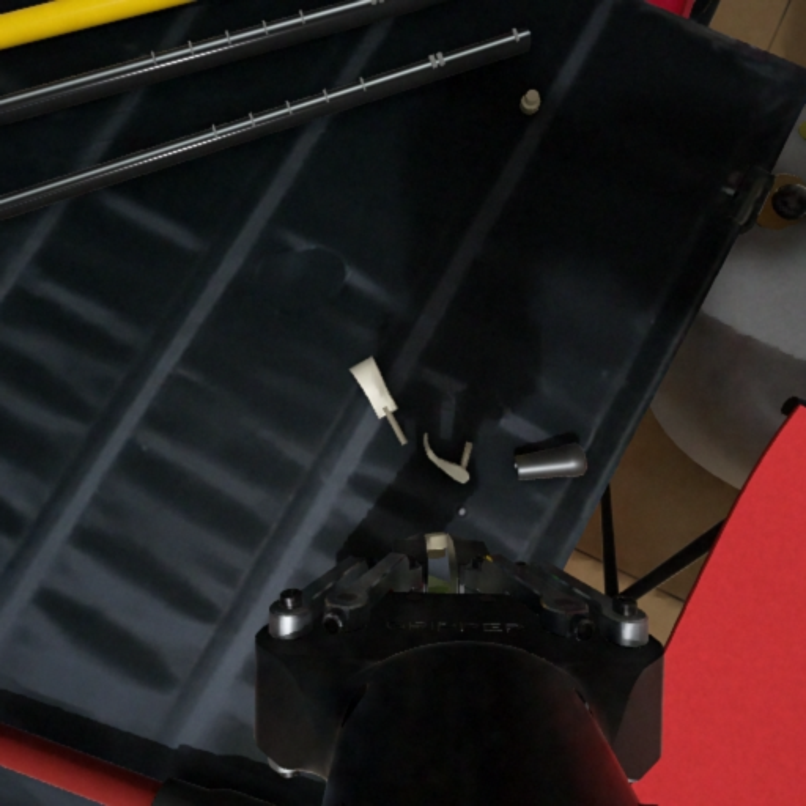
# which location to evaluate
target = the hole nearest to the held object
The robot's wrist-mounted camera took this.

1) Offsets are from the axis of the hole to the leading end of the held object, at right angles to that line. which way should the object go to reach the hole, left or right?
left
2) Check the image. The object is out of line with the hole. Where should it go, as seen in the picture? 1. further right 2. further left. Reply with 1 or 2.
2
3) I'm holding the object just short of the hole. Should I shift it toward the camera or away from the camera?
I should shift it toward the camera.
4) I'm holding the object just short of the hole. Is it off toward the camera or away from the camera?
It's off away from the camera.
